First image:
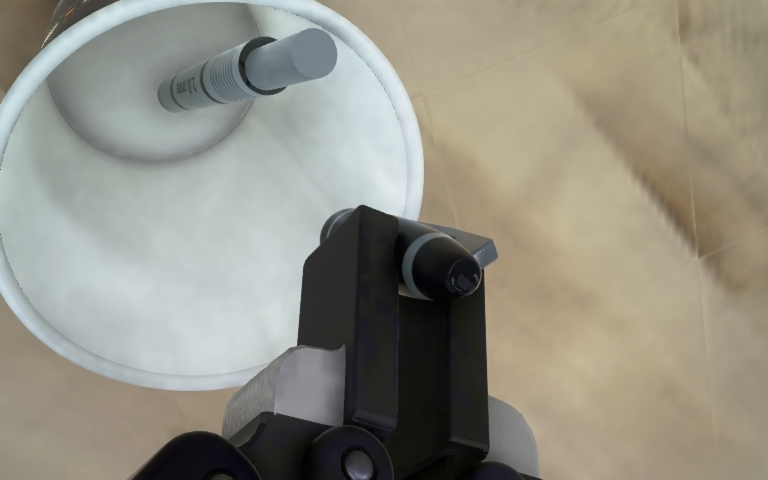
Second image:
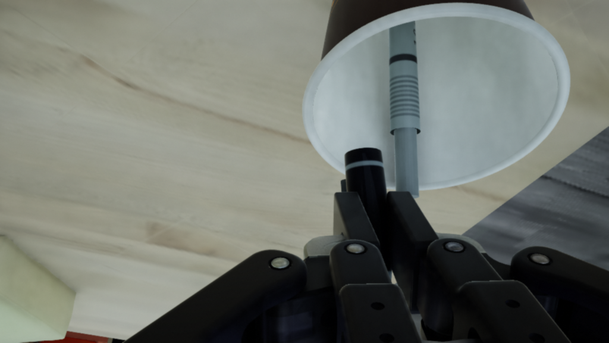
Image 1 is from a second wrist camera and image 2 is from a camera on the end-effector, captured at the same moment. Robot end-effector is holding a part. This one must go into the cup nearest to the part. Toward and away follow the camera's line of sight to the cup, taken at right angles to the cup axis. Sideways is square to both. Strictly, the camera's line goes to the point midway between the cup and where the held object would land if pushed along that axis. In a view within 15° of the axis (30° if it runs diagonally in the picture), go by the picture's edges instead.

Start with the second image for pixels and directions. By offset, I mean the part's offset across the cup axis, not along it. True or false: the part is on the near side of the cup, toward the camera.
False
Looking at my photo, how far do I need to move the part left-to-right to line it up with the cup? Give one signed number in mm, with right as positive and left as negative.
+24 mm
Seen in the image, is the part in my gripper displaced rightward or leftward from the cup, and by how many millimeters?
Leftward, 24 mm
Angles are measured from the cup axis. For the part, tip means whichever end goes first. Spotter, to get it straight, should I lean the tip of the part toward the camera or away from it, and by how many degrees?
Away from the camera, 21°
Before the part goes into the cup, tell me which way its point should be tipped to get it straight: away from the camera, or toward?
Away
